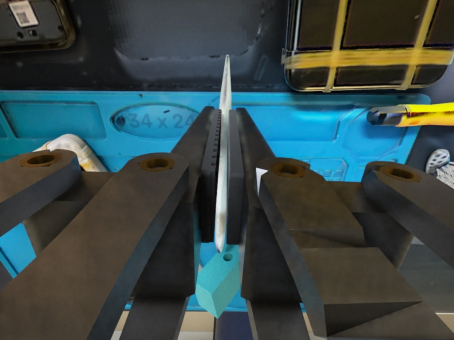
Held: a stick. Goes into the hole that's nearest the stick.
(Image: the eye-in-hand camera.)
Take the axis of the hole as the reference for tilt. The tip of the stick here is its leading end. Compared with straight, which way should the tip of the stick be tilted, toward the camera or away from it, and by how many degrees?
Toward the camera, 4°
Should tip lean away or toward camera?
toward
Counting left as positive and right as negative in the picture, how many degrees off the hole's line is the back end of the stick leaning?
-9°
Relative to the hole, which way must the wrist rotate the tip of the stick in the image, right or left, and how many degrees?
Right, 9 degrees
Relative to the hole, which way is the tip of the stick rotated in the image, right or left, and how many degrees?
Left, 9 degrees
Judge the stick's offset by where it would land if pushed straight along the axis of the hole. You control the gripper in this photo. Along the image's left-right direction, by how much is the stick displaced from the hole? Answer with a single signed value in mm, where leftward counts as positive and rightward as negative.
+5.0 mm
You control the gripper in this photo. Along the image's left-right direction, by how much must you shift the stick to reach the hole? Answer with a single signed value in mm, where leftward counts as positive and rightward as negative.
-5.0 mm
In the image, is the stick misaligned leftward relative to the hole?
Yes
